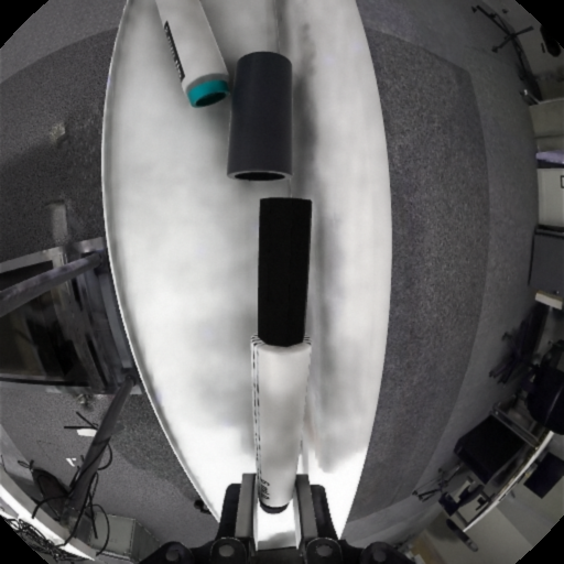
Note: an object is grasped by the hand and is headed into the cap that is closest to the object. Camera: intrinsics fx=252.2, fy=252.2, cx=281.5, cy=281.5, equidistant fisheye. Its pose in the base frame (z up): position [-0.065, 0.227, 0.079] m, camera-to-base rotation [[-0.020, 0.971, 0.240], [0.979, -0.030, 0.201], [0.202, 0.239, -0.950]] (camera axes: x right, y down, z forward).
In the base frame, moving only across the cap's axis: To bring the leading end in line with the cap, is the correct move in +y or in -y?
-y
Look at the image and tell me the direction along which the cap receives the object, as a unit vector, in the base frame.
[-1.00, 0.00, 0.00]
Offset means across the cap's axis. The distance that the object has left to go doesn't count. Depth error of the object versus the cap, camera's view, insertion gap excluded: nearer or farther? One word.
nearer
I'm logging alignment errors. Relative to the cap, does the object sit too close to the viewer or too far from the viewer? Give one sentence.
It sits too close to the viewer.
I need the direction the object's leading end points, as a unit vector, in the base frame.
[-1.00, 0.02, 0.00]
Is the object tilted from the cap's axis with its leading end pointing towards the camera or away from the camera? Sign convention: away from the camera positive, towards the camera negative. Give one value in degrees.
0
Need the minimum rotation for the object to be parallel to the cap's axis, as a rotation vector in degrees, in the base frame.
[0, 0, 1]
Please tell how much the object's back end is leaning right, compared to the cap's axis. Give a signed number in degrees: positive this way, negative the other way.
-1
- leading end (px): (286, 200)
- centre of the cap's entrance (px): (259, 175)
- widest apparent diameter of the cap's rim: 51 px
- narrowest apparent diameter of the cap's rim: 9 px
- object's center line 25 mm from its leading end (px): (283, 293)
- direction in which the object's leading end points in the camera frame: [0.03, -0.97, -0.23]
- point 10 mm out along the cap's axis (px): (259, 208)
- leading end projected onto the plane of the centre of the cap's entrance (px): (287, 168)
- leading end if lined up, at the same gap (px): (259, 202)
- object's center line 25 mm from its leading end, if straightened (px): (284, 293)
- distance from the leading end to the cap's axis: 13.1 mm
